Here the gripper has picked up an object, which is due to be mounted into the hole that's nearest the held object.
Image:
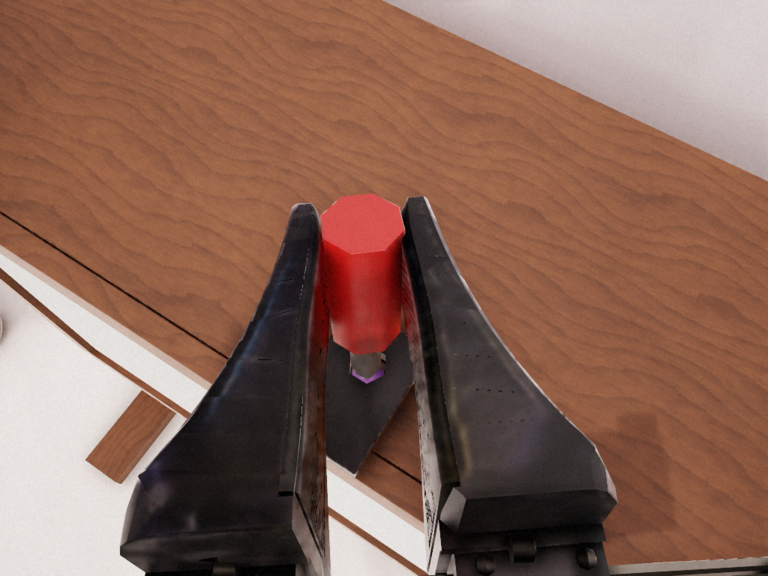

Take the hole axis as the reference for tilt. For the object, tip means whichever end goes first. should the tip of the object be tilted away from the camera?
yes

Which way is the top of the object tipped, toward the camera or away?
away

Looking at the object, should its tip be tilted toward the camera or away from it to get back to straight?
away

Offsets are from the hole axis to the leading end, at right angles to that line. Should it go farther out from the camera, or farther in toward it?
Farther out from the camera, 3.1 mm.

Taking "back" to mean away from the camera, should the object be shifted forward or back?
back
